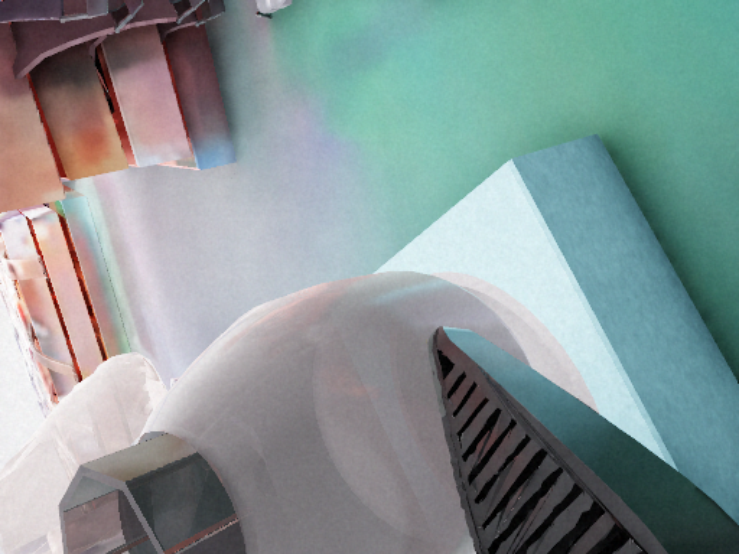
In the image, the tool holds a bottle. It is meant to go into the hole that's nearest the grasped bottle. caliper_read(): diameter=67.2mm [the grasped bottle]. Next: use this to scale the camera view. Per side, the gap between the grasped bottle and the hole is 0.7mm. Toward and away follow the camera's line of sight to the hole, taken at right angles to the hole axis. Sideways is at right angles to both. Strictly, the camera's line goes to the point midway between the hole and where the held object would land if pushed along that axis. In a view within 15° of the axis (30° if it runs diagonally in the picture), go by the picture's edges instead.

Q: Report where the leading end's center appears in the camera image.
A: (417,408)
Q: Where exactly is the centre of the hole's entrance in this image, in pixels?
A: (481,414)
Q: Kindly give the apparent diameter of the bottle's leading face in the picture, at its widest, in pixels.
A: 284 px
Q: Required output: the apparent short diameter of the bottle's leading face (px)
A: 221 px
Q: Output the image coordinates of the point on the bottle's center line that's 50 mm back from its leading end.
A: (264,487)
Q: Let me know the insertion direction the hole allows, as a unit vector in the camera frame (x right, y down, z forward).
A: [0.80, -0.30, 0.51]
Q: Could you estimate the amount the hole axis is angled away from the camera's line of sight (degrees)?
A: 55 degrees
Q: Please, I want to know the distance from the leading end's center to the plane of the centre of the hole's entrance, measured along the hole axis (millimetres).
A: 16 mm
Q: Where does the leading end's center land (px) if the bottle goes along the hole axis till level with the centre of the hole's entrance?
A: (466,382)
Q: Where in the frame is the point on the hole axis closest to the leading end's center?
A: (432,442)
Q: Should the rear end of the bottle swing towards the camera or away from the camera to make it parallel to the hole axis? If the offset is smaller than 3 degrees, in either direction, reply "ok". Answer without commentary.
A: away
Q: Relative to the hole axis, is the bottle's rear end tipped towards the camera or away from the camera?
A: towards
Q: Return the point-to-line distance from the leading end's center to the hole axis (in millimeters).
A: 9 mm
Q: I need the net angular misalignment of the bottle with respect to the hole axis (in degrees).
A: 23 degrees
